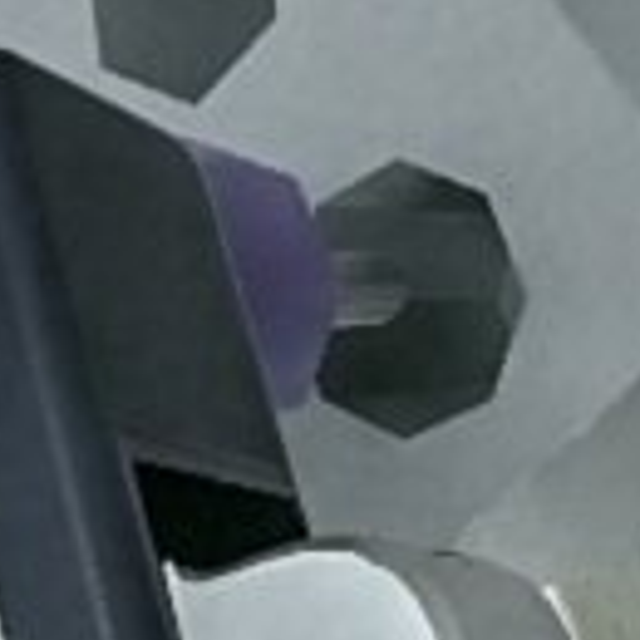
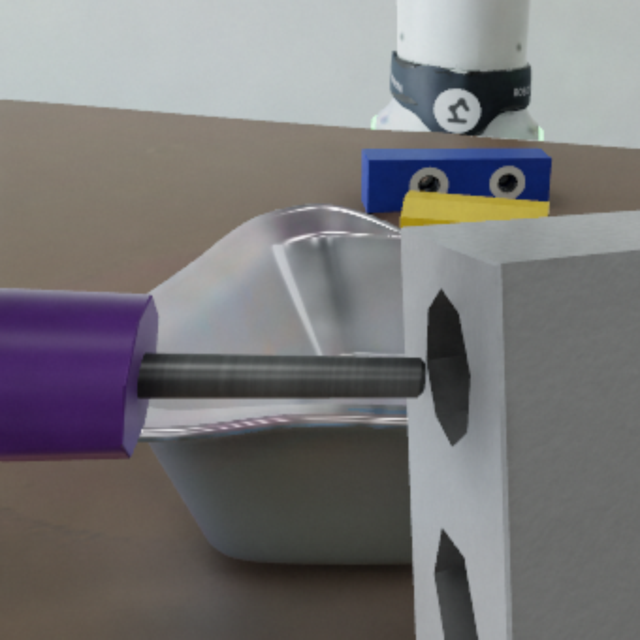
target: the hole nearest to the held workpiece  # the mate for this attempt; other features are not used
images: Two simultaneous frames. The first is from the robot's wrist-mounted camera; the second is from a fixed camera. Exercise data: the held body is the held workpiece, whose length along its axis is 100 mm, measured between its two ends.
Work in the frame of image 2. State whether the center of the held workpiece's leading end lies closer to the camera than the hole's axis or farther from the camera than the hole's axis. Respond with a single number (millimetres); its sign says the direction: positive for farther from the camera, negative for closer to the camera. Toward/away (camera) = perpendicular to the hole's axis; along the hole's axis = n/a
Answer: 0.5
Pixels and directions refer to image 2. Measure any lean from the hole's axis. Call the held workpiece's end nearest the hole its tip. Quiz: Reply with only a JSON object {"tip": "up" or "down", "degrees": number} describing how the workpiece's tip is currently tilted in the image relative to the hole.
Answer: {"tip": "down", "degrees": 10}
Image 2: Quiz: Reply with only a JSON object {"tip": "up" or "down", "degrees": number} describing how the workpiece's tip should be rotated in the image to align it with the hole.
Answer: {"tip": "up", "degrees": 10}
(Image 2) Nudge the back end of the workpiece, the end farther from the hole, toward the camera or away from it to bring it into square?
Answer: Toward the camera
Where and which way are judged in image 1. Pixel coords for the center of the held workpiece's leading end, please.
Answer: [376, 287]
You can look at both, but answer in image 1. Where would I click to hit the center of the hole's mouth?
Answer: [402, 299]
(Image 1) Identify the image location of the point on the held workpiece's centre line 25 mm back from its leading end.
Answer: [262, 292]
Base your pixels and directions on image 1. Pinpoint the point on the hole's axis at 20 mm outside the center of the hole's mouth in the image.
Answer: [270, 300]
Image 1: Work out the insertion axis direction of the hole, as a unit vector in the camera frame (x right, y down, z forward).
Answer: [0.68, -0.03, 0.73]
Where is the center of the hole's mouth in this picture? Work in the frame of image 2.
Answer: [446, 367]
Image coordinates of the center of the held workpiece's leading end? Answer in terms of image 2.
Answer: [424, 377]
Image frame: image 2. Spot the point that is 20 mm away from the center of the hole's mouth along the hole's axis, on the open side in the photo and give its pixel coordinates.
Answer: [302, 390]
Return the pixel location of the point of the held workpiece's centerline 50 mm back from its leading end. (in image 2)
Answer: [11, 374]
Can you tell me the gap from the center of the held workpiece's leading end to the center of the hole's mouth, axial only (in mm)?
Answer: 3.4 mm
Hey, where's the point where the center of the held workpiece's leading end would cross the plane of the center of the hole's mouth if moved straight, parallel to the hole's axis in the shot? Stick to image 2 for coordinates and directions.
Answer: [446, 374]
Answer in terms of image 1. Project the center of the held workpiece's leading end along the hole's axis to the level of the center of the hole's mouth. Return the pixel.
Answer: [397, 287]
